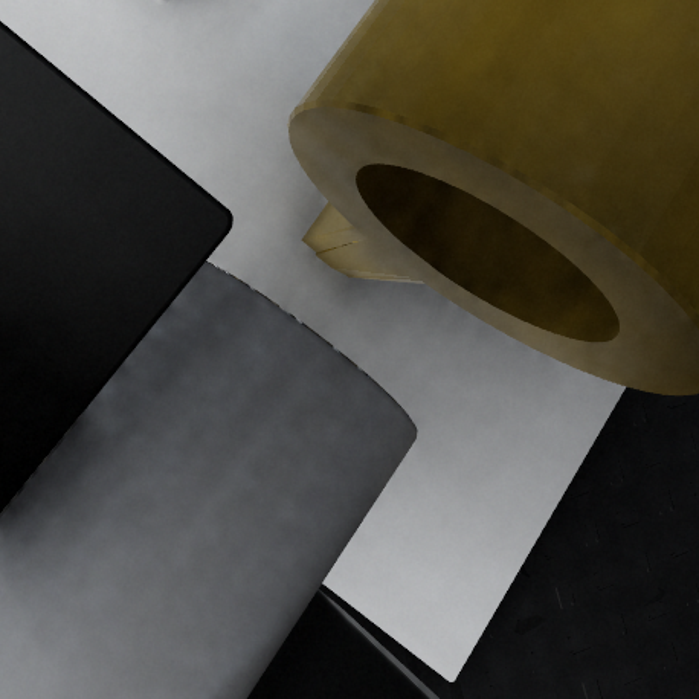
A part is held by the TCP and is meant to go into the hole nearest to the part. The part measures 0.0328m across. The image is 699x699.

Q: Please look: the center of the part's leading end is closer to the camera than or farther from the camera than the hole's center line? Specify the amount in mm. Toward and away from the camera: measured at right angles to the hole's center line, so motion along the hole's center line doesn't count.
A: 2 mm closer
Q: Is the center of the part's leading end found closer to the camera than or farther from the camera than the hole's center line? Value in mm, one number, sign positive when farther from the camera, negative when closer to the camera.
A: -2
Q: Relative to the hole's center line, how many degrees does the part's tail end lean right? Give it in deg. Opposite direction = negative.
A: -1
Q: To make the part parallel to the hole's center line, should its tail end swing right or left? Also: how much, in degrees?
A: 1° right
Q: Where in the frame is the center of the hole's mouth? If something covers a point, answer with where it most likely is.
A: [478, 254]
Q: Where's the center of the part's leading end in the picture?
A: [296, 337]
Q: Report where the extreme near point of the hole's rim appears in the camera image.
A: [512, 218]
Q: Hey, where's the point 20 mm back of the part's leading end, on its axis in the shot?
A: [189, 488]
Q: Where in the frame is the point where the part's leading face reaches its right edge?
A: [422, 430]
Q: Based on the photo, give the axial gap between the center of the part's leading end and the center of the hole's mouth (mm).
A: 21
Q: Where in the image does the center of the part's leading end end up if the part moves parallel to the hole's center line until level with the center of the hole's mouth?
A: [396, 193]
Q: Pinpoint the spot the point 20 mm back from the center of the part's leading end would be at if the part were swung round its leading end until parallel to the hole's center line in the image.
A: [192, 490]
